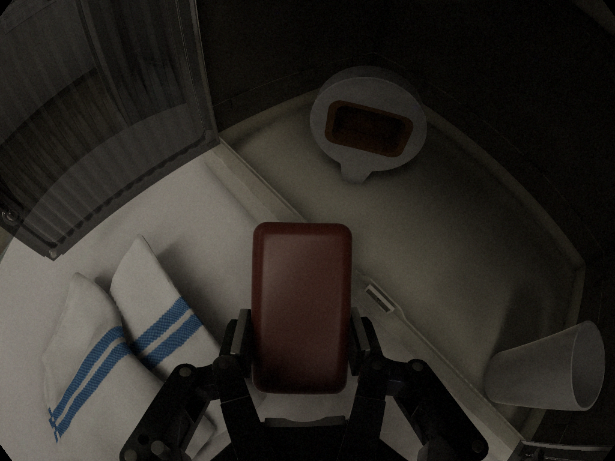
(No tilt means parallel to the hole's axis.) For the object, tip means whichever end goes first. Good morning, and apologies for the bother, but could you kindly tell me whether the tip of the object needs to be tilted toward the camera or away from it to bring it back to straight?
Away
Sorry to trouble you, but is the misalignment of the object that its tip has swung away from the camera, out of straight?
No
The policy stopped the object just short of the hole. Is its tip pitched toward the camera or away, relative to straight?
Its tip is pitched toward the camera.
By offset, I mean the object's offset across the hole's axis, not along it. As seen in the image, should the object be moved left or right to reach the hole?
Right
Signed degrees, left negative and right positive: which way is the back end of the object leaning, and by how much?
+11.7°
